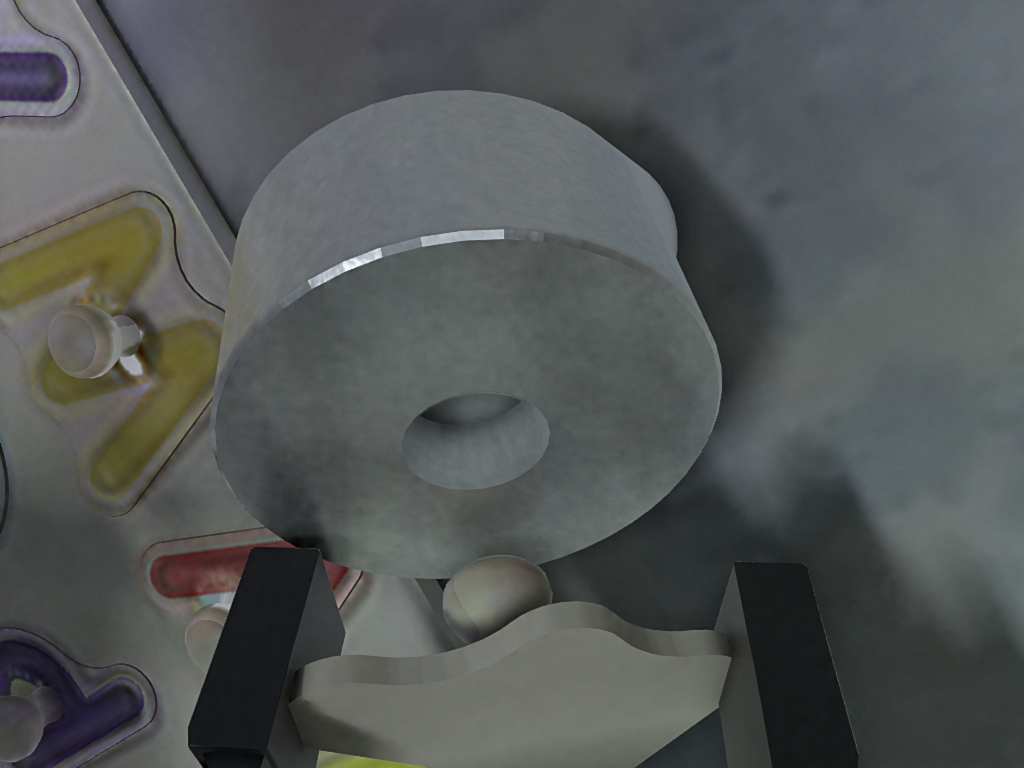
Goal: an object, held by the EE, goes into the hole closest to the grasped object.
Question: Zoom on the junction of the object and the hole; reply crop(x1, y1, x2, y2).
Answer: crop(170, 290, 610, 730)
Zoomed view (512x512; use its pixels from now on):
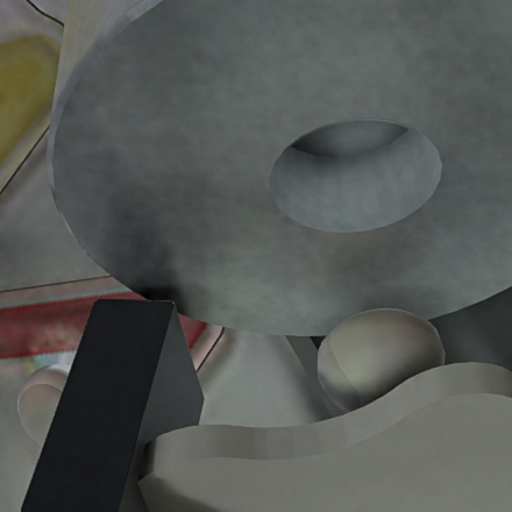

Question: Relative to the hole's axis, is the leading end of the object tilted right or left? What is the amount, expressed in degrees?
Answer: 1 degree left

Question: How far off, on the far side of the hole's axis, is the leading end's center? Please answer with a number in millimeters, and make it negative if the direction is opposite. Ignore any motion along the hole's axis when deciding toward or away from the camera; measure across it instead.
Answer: 20.3

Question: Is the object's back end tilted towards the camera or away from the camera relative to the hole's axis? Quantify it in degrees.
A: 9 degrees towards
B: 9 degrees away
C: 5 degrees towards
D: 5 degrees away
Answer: C

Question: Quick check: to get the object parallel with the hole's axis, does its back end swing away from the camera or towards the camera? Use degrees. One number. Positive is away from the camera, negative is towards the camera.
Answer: 5

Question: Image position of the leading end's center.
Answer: (375, 331)

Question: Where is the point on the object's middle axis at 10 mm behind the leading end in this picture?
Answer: (391, 419)

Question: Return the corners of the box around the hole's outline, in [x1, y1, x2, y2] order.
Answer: [269, 118, 442, 232]

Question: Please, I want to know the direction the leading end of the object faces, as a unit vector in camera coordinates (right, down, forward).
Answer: [-0.16, -0.65, 0.75]

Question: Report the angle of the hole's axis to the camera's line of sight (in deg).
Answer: 50

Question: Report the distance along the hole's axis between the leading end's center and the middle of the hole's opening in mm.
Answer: 2.9 mm

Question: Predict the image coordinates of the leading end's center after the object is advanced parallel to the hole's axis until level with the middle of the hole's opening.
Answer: (372, 306)

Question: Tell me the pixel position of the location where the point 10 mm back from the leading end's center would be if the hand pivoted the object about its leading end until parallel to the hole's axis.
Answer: (389, 424)

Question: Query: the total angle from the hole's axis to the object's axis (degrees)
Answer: 5
